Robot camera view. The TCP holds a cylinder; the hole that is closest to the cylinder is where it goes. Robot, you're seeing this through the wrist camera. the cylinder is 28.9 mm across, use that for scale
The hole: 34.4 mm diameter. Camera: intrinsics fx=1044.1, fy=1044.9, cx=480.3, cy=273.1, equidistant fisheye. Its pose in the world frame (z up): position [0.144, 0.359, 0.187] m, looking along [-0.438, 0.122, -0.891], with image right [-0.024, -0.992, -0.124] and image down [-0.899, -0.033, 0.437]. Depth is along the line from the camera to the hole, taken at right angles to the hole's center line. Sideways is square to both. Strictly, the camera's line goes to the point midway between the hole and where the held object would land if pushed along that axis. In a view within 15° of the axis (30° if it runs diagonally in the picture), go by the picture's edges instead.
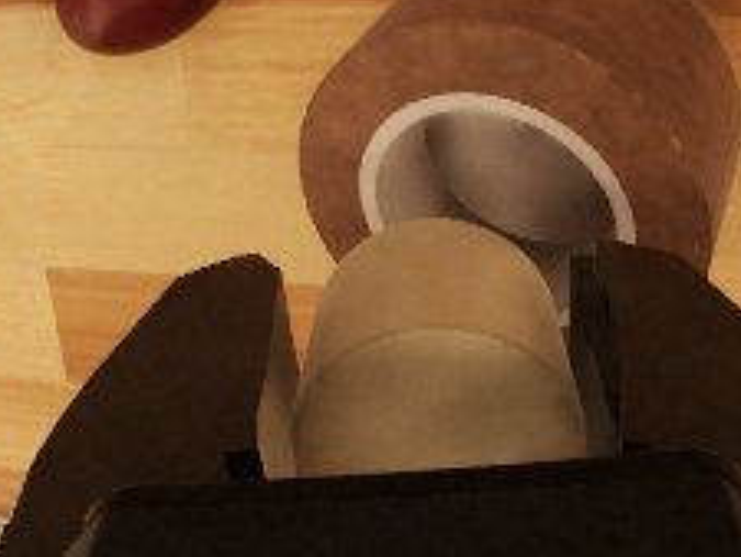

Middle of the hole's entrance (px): [492, 220]
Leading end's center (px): [435, 329]
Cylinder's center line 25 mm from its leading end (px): [437, 437]
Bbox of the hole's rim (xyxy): [375, 110, 617, 317]
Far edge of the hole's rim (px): [450, 297]
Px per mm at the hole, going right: 7.5
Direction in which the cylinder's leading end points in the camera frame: [-0.05, -0.38, 0.93]
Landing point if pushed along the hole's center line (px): [493, 224]
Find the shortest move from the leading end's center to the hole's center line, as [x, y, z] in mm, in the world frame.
[0.6, 0.1, 0.1]
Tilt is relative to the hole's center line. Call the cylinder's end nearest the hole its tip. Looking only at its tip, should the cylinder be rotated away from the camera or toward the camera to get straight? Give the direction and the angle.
Toward the camera, 27°
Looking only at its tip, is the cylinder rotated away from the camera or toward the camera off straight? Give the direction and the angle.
Away from the camera, 27°
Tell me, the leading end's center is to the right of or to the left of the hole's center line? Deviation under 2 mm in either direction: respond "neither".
neither
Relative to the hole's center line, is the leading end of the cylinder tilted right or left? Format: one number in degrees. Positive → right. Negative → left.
-12
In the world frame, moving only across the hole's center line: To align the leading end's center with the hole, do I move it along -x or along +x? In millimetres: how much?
+x, 0.6 mm
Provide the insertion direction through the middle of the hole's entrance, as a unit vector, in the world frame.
[0.25, -0.23, -0.94]
